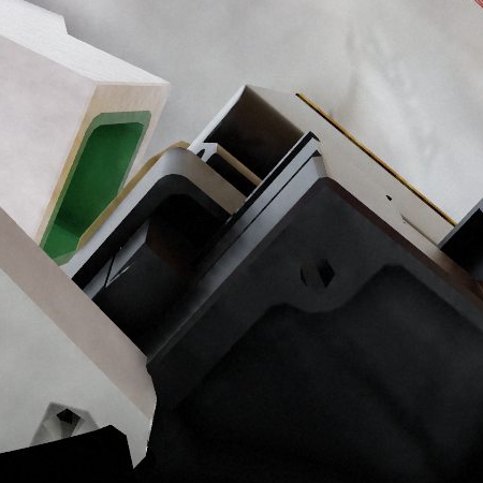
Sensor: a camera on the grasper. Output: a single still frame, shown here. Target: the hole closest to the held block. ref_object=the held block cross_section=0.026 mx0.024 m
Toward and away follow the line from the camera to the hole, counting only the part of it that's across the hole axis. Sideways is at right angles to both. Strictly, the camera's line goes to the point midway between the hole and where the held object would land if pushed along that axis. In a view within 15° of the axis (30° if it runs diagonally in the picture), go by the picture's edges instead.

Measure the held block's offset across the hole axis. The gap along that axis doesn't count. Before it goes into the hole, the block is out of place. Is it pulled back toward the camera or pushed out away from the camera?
Pulled back

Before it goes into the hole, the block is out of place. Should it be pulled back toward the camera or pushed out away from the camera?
Pushed out

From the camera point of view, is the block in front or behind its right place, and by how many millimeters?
In front, 2.4 mm

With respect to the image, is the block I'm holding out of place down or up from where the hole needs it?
up

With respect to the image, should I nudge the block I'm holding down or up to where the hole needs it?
down

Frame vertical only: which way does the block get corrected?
Toward the bottom

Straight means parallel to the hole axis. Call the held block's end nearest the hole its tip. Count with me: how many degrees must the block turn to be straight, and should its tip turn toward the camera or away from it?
13.8 degrees, away from the camera.

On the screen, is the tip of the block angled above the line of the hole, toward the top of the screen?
Yes
